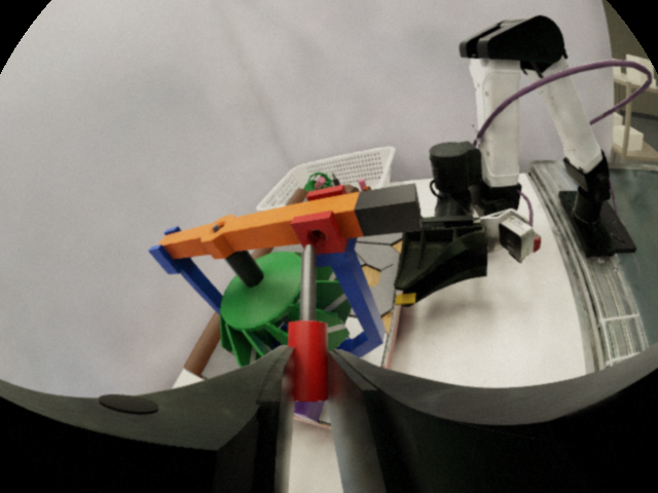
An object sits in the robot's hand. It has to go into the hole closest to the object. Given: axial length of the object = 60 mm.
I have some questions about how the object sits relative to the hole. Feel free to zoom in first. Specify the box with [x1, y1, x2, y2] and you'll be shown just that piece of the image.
[240, 200, 350, 310]
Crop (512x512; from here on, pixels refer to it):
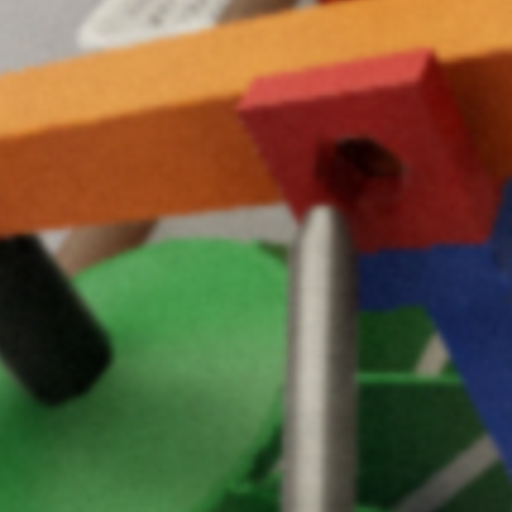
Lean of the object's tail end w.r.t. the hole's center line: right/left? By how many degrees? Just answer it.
20° right
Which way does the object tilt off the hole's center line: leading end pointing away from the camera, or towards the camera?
towards
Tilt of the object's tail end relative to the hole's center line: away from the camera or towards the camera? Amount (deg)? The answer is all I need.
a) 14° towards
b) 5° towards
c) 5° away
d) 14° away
d
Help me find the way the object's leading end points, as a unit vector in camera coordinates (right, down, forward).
[-0.01, -0.90, 0.44]
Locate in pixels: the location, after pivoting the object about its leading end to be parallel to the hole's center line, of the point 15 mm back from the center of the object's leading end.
[267, 338]
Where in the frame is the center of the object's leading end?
[324, 212]
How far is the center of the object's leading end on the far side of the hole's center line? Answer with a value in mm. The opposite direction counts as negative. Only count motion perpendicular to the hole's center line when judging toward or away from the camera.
3.4
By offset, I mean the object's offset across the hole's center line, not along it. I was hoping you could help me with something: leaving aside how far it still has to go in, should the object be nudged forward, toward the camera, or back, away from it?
forward
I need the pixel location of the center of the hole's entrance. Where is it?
[360, 175]
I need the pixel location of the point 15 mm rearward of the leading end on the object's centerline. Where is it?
[320, 373]
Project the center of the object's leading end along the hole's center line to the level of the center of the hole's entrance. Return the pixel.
[333, 192]
